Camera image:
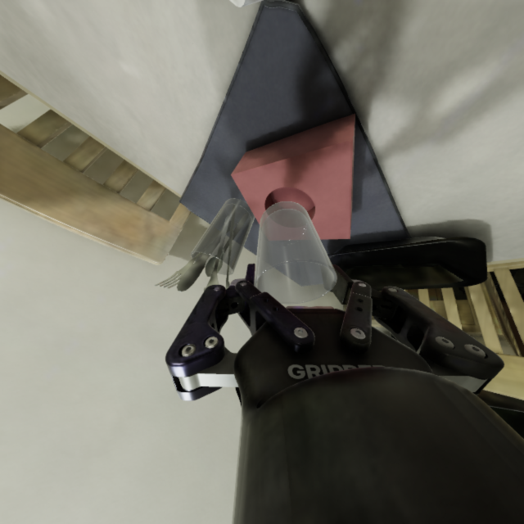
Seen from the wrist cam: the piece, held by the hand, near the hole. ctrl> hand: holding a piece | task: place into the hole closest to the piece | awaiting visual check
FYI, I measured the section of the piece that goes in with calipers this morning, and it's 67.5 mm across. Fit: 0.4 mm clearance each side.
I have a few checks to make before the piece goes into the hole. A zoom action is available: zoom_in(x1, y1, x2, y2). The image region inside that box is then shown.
zoom_in(180, 120, 370, 310)
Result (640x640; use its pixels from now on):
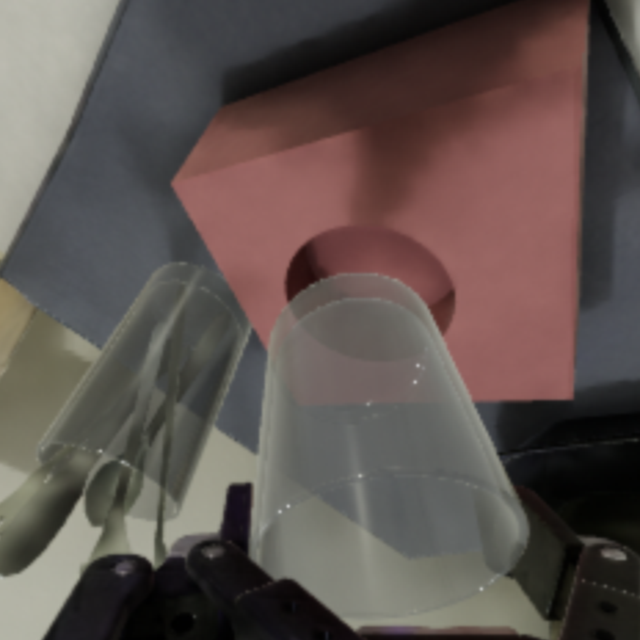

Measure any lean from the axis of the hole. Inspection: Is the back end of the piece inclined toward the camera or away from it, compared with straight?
The back end is inclined 15° toward the camera.

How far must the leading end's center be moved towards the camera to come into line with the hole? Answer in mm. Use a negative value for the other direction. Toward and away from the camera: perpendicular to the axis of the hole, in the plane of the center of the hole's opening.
6

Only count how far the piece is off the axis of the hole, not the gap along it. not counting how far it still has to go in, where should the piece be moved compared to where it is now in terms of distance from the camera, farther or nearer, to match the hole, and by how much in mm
nearer, 6 mm

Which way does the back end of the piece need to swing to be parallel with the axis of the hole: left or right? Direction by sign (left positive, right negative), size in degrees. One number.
16
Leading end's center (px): [349, 346]
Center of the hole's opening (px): [366, 302]
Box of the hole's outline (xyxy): [285, 224, 455, 361]
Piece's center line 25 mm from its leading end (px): [356, 387]
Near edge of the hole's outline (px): [390, 229]
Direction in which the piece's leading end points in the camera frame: [-0.01, -0.76, 0.64]
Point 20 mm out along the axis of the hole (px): [354, 338]
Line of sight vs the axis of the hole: 44°
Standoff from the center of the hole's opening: 19 mm
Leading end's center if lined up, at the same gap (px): [355, 336]
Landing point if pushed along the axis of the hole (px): [361, 311]
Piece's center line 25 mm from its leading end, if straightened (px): [333, 395]
